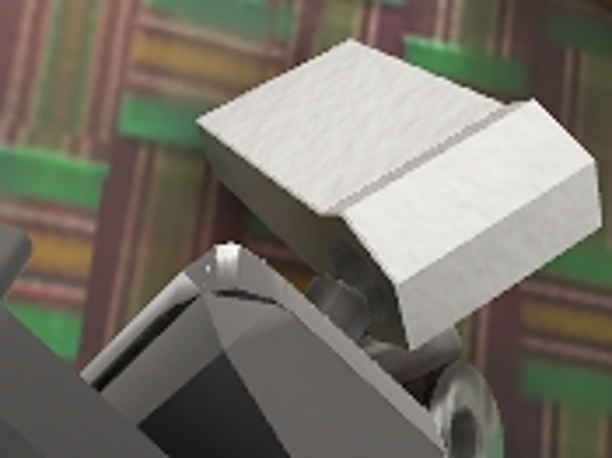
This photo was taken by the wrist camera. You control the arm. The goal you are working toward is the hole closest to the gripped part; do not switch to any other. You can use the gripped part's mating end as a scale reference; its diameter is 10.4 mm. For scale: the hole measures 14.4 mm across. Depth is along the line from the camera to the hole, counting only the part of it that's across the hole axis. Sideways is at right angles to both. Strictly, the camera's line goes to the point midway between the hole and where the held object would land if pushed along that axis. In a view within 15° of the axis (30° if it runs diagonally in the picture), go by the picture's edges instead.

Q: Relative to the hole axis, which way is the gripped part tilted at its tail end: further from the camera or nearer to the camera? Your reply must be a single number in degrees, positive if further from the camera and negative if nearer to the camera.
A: -3
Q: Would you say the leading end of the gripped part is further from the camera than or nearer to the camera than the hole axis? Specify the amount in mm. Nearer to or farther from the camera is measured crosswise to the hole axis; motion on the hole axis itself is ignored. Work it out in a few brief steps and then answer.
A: Leading end at [346, 293], hole at [357, 279]
Gap along the axis ≈ 2.2 mm
Pushed straight in, it lands at [357, 286]
Its miss has a component of 3.3 px further from the camera
Scale that way ≈ 2.19 px/mm
Offset = 3.3 / 2.19 = 1.5 mm
Answer: Further, 1.5 mm
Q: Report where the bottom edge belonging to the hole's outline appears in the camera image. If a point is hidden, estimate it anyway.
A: [384, 322]
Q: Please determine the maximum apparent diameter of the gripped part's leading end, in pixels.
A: 71 px
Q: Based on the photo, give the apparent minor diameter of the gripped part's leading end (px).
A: 23 px
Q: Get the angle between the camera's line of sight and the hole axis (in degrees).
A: 71°
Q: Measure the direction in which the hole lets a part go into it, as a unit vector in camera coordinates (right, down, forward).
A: [0.86, -0.41, 0.30]
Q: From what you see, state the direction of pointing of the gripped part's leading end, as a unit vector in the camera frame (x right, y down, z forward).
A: [0.61, -0.66, 0.43]
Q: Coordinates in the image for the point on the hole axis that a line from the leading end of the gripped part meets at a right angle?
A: [345, 286]
